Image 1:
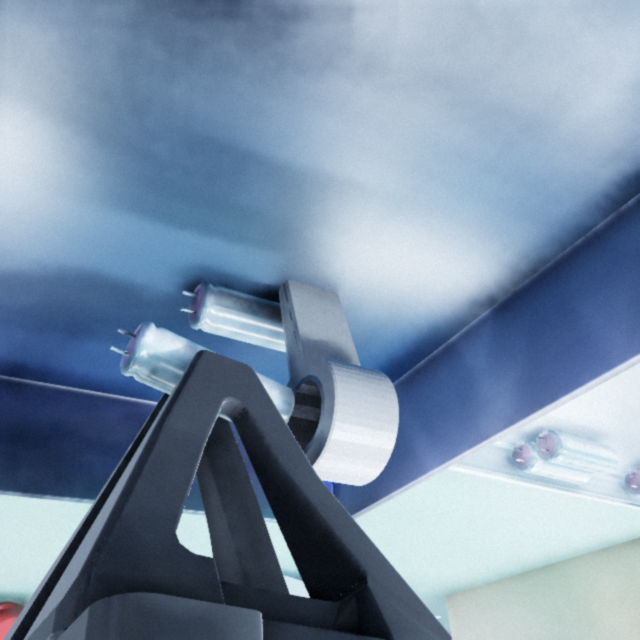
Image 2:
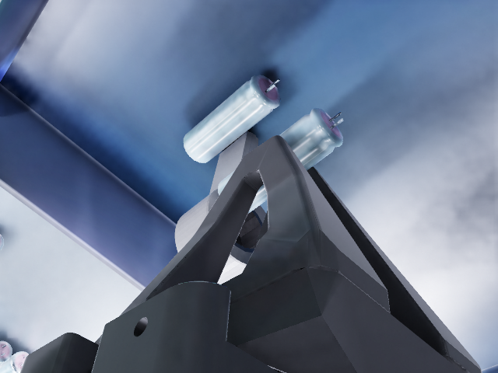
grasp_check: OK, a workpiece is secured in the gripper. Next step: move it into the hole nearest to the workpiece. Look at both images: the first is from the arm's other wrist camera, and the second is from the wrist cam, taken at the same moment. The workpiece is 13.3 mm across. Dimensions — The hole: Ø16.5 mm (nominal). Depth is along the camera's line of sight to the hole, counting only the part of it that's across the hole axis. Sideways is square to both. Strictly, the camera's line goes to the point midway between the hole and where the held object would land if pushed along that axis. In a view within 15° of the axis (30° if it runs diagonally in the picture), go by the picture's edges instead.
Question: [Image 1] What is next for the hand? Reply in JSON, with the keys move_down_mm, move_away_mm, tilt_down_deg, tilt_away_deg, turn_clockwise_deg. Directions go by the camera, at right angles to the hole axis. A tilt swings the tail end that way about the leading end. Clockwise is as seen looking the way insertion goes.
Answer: {"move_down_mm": -0.9, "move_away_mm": -8.8, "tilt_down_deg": 12, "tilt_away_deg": -3, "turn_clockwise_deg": 0}
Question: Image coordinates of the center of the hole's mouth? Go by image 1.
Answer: (303, 414)
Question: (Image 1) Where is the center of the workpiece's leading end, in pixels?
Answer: (281, 413)
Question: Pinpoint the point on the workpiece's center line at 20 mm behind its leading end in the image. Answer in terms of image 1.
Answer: (210, 381)
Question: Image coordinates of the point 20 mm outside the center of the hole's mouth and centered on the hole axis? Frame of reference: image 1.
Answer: (227, 399)
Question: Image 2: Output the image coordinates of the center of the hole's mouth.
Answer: (243, 225)
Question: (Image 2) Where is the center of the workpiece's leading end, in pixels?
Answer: (231, 200)
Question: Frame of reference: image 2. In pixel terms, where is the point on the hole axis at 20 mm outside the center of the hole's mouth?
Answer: (286, 195)
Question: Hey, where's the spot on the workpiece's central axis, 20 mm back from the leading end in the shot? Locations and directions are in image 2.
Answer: (277, 164)
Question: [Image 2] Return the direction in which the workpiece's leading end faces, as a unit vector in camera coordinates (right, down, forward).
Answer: [-0.73, 0.56, 0.39]
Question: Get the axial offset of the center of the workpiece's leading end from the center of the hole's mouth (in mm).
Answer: 1.7
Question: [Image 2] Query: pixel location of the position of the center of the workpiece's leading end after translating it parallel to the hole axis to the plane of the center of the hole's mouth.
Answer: (227, 202)
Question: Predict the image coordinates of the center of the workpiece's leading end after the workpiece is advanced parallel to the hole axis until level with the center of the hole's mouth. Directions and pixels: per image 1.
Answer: (287, 415)
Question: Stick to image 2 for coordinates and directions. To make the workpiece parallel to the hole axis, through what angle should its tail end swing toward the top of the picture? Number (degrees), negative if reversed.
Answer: -1
